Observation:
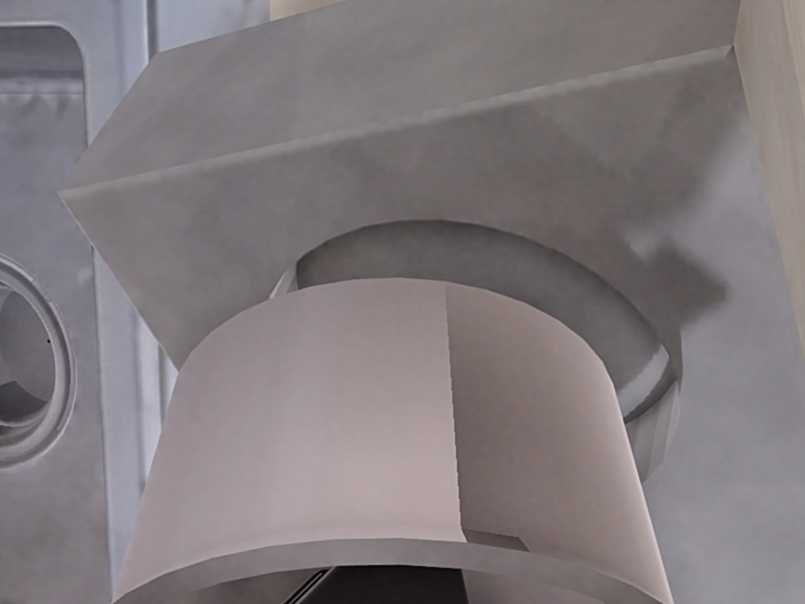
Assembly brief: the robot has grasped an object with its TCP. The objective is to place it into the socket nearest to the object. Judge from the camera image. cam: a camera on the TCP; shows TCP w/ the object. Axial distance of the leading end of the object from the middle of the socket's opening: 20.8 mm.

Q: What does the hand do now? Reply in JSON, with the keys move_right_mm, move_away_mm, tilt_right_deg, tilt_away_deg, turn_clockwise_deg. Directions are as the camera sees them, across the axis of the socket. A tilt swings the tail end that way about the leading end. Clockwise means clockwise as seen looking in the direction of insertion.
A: {"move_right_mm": 7.3, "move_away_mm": 12.5, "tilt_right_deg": -16, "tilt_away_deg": -4, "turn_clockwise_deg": 0}
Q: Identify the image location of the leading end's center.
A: (392, 424)
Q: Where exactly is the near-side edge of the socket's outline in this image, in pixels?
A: (518, 234)
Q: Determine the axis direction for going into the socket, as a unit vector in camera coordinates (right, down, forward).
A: [0.29, -0.73, 0.62]
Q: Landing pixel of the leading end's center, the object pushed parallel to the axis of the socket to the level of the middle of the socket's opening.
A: (431, 315)
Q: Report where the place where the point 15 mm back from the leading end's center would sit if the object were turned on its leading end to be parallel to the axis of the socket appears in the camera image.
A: (359, 515)
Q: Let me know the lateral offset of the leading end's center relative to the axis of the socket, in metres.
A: 0.015 m
